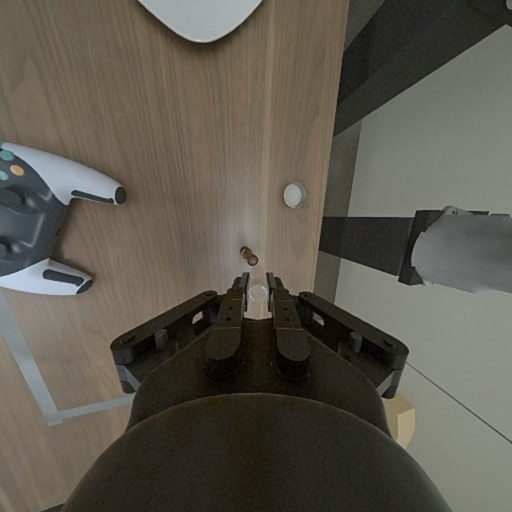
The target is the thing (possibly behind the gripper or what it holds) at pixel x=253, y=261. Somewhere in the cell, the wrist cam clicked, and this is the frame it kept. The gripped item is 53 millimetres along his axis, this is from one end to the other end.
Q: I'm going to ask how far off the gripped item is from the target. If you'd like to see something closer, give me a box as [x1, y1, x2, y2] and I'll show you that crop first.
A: [200, 210, 300, 310]
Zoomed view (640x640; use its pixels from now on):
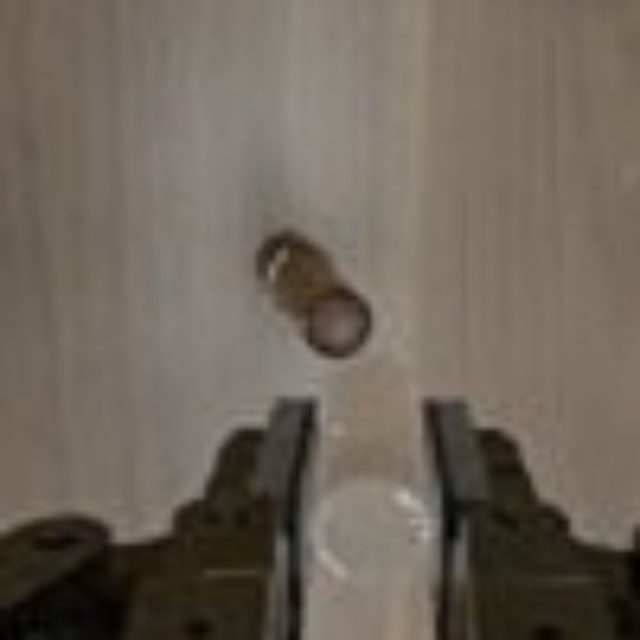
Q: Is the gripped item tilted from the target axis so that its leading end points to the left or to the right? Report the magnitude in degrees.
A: 15 degrees right
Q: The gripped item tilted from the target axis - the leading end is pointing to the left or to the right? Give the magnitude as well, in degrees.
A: 15 degrees right
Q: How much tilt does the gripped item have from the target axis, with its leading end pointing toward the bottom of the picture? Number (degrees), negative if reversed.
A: -1
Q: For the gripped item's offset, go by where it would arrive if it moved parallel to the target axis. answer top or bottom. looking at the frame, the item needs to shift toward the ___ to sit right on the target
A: top
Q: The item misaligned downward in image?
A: Yes
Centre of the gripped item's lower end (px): (368, 395)
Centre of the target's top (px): (342, 328)
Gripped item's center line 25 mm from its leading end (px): (369, 450)
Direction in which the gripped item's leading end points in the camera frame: [0.01, -0.26, 0.96]
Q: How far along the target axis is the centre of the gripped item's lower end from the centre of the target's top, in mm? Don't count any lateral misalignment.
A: Unclear at this size: roughly 11 to 32 mm. A closer look would help.
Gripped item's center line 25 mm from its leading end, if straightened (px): (408, 447)
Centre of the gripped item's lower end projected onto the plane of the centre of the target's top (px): (344, 364)
